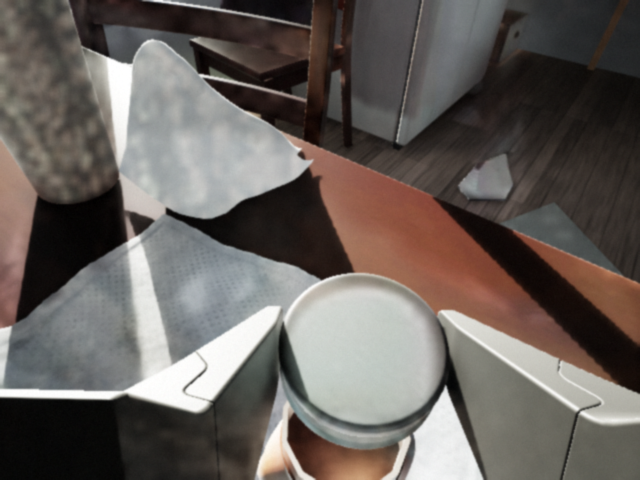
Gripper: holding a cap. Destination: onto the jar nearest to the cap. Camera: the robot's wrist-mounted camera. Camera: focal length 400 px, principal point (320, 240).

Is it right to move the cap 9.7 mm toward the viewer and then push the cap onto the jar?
No. Tilt the cap's back end 5° away from the viewer, pivoting on its bottom. Then make that move, and push it straight on.
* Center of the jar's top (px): (345, 423)
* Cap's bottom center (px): (359, 363)
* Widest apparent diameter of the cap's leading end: 163 px
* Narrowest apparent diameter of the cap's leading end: 150 px
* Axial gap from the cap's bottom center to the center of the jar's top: 16.7 mm
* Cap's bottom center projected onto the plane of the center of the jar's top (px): (353, 391)
